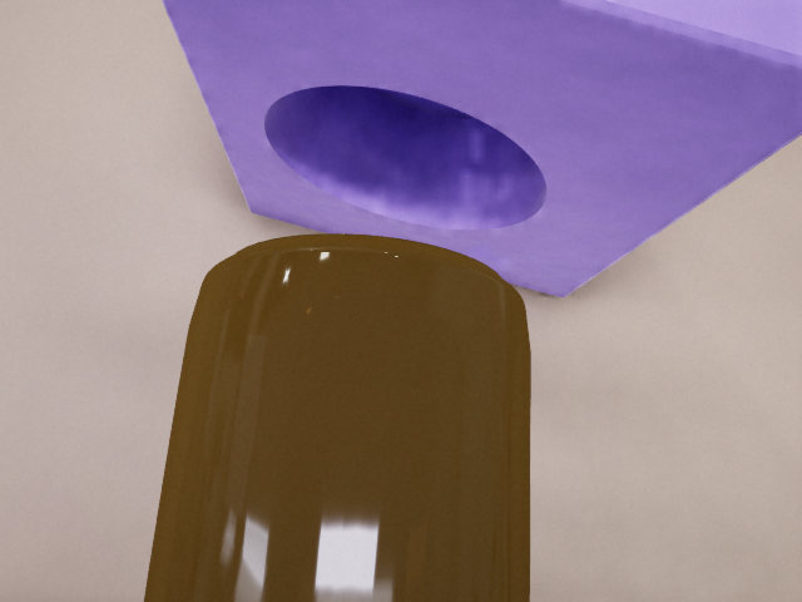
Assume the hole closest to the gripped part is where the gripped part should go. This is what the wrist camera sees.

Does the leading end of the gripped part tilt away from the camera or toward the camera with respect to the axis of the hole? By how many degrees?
away, 4°

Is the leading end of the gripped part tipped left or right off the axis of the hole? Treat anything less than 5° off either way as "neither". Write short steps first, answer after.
Leading end at (366, 286)
30 mm back along its center line: (350, 472)
If it were straight, that would be at (316, 466)
The difference has a component of 34.9 px right
At about 6.48 px/mm, that's 34.9 / 6.48 = 5.4 mm
Its tail end leans asin(5.4 / 30) = 10° that way, so its leading end points left
Final answer: left

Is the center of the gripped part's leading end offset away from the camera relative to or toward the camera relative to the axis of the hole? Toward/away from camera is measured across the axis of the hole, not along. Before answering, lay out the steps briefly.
Leading end at (366, 286), hole at (403, 170)
Gap along the axis ≈ 27.0 mm
Pushed straight in, it lands at (407, 142)
Its miss has a component of 28.4 px toward the camera
Scale that way ≈ 2.36 px/mm
Offset = 28.4 / 2.36 = 12.0 mm
Final answer: toward

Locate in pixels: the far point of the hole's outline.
(390, 217)

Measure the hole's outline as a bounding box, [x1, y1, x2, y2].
[265, 85, 546, 229]

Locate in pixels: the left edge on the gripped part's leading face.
(217, 271)

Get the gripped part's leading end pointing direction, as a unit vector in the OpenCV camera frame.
[0.07, -0.96, 0.28]

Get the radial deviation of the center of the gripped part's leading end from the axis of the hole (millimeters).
12.0 mm
